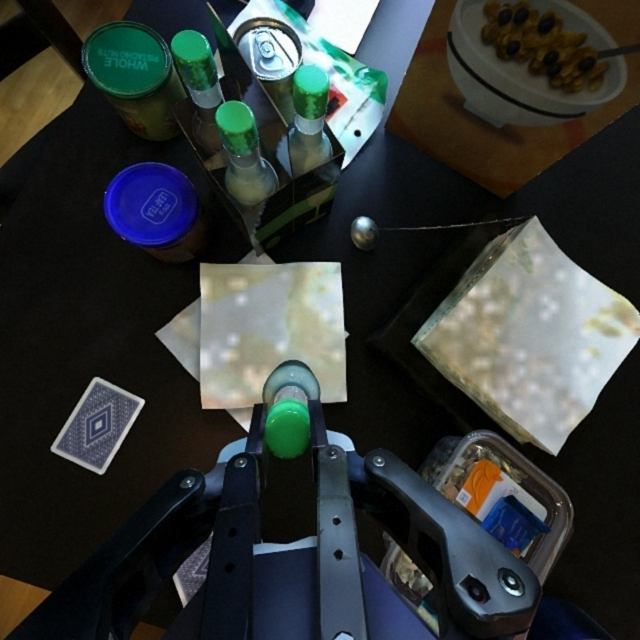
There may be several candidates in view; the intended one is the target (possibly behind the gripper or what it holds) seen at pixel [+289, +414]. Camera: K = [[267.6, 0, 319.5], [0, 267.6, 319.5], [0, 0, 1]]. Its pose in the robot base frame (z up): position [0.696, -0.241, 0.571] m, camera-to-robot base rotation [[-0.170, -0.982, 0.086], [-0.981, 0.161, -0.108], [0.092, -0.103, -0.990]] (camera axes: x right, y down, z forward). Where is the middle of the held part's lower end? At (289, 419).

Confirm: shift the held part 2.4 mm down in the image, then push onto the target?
No. That move goes the wrong way. Tilt the held part's back end 7° up in the image, pivoting on its leading end. Move the held part 2.4 mm up in the image. Then slide it straight on.

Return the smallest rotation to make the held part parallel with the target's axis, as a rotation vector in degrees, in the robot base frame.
[2, 7, 0]

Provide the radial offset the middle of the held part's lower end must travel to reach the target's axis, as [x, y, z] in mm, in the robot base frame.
[2.4, -0.4, 0.0]

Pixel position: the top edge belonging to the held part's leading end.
(289, 397)

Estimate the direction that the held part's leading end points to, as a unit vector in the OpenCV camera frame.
[-0.08, -0.03, 1.00]

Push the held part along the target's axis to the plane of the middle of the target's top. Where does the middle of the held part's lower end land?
(289, 418)
